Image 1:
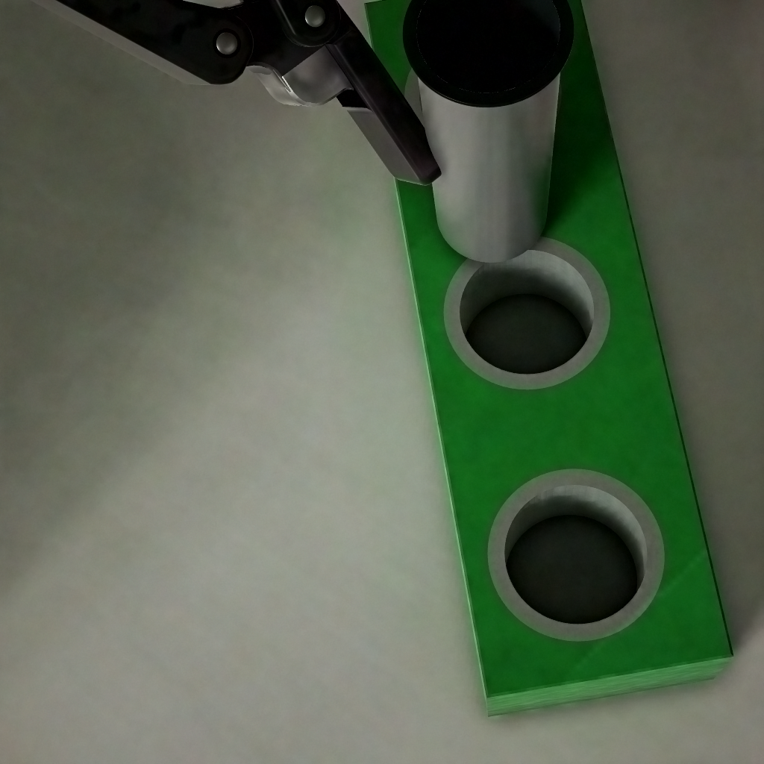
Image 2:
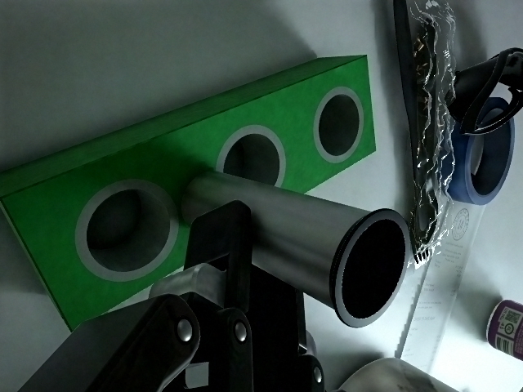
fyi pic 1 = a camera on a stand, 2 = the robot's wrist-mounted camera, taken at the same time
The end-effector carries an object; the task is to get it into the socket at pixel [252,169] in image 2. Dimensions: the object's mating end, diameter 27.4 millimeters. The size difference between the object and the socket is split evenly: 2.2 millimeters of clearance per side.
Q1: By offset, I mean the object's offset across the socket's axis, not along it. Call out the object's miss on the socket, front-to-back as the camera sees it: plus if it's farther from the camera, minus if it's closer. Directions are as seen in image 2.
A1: -18.0 mm
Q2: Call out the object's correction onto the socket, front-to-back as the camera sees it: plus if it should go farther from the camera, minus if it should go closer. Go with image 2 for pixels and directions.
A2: +18.0 mm
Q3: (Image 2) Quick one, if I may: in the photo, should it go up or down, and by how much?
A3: Up, 19.2 mm
